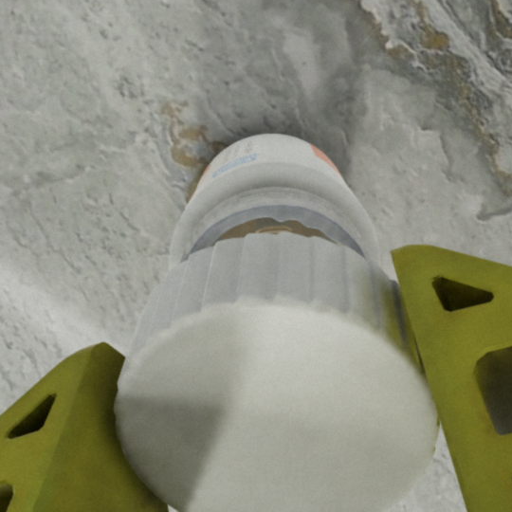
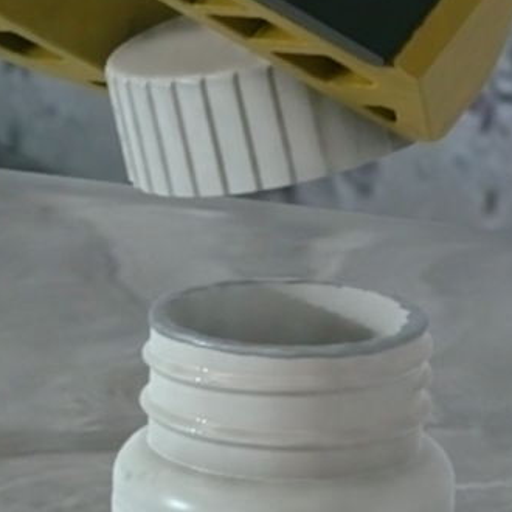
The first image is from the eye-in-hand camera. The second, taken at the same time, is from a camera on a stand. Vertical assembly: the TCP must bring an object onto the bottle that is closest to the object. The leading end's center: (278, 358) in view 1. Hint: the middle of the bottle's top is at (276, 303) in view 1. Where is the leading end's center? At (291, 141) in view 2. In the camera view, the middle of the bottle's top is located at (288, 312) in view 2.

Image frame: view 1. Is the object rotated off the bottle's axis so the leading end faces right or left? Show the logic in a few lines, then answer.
Leading end at (278, 358)
10 mm back along its center line: (275, 406)
If it were straight, that would be at (280, 390)
The difference has a component of 5.2 px left
At about 7.63 px/mm, that's 5.2 / 7.63 = 0.7 mm
Its tail end leans asin(0.7 / 10) = 4° that way, so its leading end points right
So: Right
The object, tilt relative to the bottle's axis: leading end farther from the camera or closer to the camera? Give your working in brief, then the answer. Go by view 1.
If it were straight, the object would be seen about 25° from end-on
It's seen about 39° from end-on
Its tail end leans 39 - 25 = 14° farther from the camera, so its leading end points closer to the camera
So: Closer
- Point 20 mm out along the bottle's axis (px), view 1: (278, 350)
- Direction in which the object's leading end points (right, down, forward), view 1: [0.06, -0.48, 0.88]
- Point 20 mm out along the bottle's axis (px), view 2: (292, 157)
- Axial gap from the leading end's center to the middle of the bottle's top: 22.1 mm
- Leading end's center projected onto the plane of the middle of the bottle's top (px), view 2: (286, 312)
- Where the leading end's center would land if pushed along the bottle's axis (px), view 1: (275, 304)
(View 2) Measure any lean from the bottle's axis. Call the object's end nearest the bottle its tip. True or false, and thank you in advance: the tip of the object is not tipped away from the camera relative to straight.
False
